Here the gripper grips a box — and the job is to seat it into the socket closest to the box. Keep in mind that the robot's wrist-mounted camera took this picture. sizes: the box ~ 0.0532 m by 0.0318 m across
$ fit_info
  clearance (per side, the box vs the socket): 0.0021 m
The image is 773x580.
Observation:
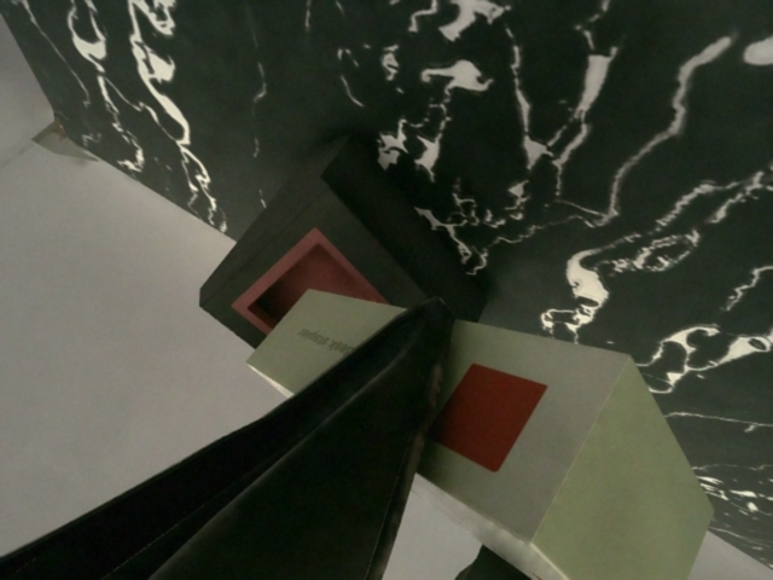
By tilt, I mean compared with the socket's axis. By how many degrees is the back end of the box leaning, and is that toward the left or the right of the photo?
21°, toward the right.
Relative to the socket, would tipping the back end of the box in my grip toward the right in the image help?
No
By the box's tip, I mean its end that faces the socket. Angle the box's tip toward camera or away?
toward
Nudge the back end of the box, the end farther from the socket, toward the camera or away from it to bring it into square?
Away from it
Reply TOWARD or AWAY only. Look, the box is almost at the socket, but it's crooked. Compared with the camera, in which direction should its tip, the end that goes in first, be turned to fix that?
TOWARD
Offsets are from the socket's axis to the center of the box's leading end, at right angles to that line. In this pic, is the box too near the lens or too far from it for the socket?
Too far
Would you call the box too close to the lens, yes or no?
No
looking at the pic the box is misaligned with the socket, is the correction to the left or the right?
to the right
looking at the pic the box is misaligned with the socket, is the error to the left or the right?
to the left
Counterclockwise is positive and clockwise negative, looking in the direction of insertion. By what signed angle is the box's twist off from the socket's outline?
-3°
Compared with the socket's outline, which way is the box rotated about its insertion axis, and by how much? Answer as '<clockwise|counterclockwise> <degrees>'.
clockwise 3
